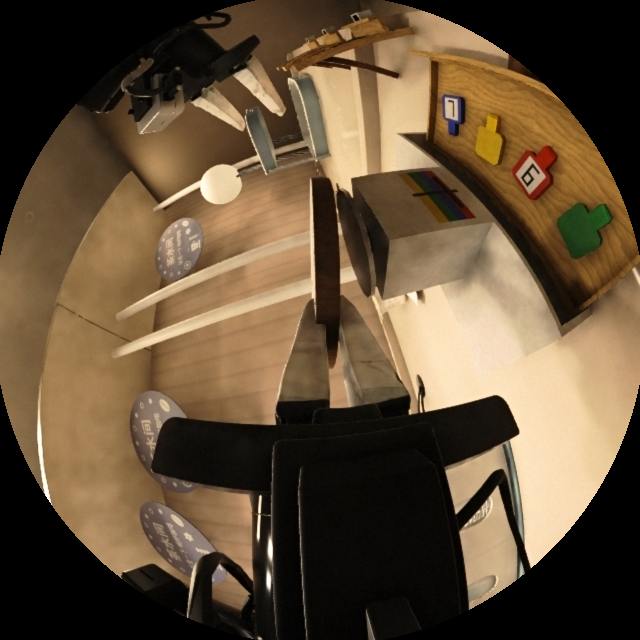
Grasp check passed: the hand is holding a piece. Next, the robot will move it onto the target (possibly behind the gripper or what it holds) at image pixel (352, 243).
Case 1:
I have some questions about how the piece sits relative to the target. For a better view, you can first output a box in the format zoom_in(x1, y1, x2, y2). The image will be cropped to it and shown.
zoom_in(150, 110, 440, 400)
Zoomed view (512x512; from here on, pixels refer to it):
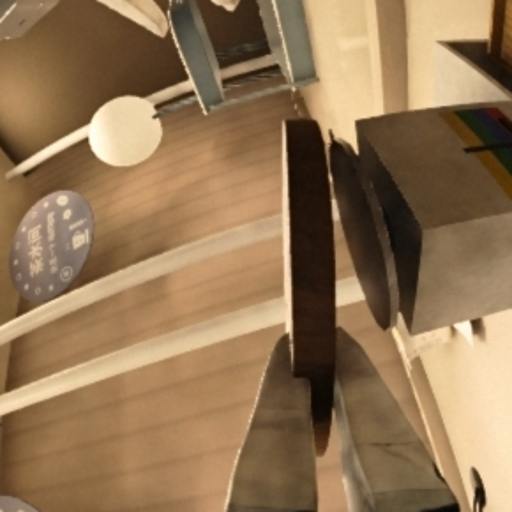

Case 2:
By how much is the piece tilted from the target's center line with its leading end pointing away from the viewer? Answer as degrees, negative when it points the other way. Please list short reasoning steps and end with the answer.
If it were straight, the piece would be seen about 89° from end-on
It's seen about 85° from end-on
Its back end leans 89 - 85 = 4° toward the viewer, so its leading end points away from the viewer
Answer: 4

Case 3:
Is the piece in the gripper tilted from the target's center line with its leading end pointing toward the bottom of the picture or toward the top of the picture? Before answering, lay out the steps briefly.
Leading end at [313, 288]
10 mm back along its center line: [289, 288]
If it were straight, that would be at [289, 294]
The difference has a component of 6.1 px toward the top of the picture
At about 2.41 px/mm, that's 6.1 / 2.41 = 2.5 mm
Its back end leans asin(2.5 / 10) = 14° that way, so its leading end points toward the bottom of the picture
Answer: Down

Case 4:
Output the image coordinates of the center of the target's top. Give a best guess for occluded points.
[357, 235]

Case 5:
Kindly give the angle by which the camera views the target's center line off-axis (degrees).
81

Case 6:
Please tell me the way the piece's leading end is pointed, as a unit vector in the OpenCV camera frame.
[1.00, -0.03, 0.04]

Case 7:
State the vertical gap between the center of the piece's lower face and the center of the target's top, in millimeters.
21.8

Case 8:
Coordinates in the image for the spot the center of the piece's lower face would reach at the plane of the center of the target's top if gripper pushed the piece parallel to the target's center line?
[363, 274]
